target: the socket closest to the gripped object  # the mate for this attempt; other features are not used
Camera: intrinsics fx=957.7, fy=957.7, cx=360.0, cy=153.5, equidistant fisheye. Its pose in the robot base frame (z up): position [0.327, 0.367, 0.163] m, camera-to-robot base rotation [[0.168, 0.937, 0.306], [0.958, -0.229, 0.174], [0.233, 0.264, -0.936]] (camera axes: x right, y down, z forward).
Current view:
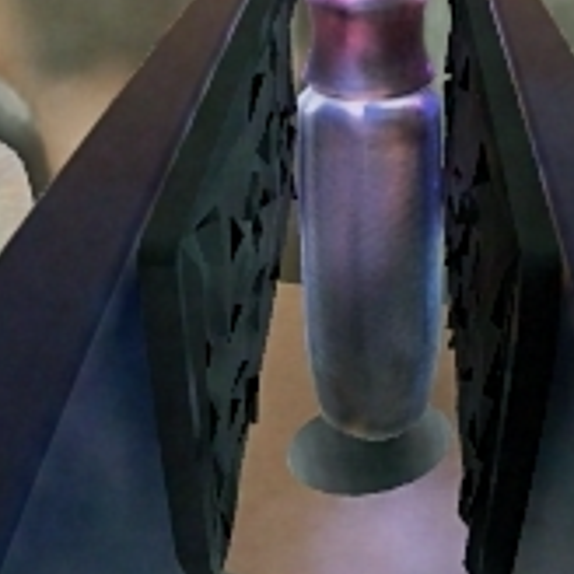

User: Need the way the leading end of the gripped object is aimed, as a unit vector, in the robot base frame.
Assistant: [0.99, -0.13, -0.08]

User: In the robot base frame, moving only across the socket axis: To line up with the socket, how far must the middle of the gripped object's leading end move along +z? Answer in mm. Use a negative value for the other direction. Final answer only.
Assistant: -2.9

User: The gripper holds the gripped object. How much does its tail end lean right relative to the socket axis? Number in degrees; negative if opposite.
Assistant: +8

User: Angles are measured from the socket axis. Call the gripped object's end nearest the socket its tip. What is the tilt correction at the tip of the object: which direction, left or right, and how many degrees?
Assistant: Right, 8°

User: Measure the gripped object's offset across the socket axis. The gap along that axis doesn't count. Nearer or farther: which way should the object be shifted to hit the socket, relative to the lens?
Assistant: Farther

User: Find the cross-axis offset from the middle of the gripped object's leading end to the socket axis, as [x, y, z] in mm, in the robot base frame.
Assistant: [0.0, -0.9, -2.9]

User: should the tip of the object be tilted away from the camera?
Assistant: no
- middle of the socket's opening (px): (369, 443)
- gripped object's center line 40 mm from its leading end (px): (368, 73)
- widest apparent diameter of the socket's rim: 167 px
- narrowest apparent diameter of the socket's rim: 95 px
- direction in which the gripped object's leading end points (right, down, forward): [0.02, 0.94, 0.35]
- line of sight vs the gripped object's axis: 54°
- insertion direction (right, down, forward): [0.17, 0.94, 0.31]

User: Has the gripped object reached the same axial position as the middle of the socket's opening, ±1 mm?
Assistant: no
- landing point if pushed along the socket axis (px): (382, 453)
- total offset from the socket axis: 3.0 mm
